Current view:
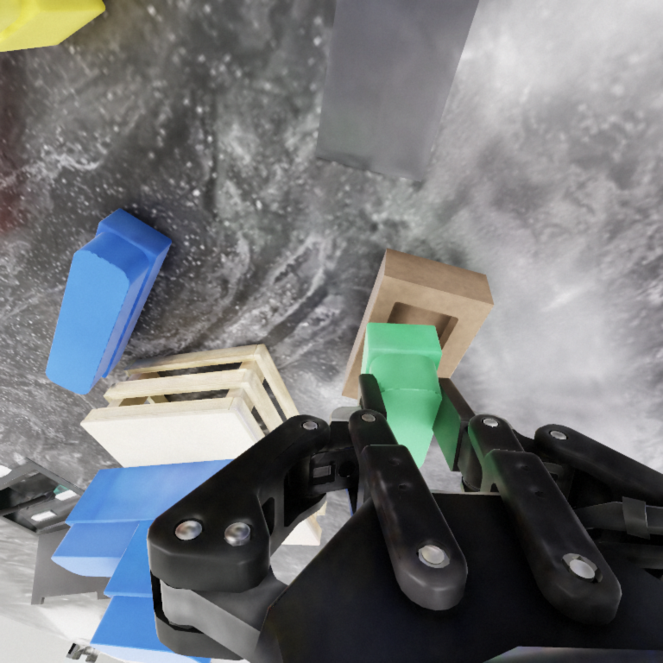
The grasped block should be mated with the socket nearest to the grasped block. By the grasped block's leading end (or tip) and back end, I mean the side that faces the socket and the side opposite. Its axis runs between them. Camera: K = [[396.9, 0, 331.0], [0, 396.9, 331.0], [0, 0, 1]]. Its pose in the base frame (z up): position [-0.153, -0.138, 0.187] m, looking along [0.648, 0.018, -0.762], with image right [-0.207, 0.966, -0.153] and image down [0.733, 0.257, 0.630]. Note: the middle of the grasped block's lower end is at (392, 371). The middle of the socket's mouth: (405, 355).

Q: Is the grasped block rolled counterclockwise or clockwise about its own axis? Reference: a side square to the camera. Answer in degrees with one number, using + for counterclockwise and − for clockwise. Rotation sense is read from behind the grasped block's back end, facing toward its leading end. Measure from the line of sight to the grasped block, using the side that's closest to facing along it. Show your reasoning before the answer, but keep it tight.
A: Across its leading end, its midline runs from (361, 370) to (423, 373)
Square to the camera, that would run from (361, 374) to (423, 368)
So it's rolled about 12° clockwise
=> -12
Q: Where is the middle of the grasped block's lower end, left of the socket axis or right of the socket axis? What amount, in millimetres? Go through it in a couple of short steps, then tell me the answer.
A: Leading end at (392, 371), socket at (405, 355)
Gap along the axis ≈ 15.5 mm
Pushed straight in, it lands at (393, 351)
Its miss has a component of 12.8 px left
Scale that way ≈ 1.89 px/mm
Offset = 12.8 / 1.89 = 6.8 mm
=> Left, 6.8 mm
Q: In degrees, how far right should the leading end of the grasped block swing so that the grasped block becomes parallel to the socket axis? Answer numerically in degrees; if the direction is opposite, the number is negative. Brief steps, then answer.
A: Leading end at (392, 371)
30 mm back along its center line: (397, 420)
If it were straight, that would be at (389, 418)
The difference has a component of 8.2 px right
At about 2.25 px/mm, that's 8.2 / 2.25 = 3.6 mm
Its back end leans asin(3.6 / 30) = 7° that way, so its leading end points left
=> 7
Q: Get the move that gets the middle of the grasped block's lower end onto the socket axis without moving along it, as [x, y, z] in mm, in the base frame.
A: [0.5, 7.3, 0.0]
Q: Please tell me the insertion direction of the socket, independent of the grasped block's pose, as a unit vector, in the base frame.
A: [0.00, 0.00, -1.00]
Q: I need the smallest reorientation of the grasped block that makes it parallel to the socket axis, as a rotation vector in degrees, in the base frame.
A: [7, 1, 0]
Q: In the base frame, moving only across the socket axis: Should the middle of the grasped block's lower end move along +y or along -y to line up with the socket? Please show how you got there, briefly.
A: Move right ≈ 6.8 mm, along [-0.29, 0.96, 0.00]
Move farther from the camera ≈ 2.6 mm, along [0.96, 0.29, 0.00]
y: 6.8 × 0.96 + 2.6 × 0.29 = 7.3 mm
=> +y
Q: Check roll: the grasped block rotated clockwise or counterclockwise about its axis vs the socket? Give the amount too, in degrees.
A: Counterclockwise, 10°
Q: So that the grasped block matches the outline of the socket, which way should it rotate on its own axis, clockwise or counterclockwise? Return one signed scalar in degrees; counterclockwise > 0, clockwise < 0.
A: -10
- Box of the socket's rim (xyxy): [361, 301, 459, 400]
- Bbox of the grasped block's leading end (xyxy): [356, 321, 435, 412]
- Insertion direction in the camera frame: [0.15, -0.63, 0.76]
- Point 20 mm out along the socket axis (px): (405, 382)
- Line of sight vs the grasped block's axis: 46°
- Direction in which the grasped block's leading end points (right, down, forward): [0.03, -0.65, 0.76]
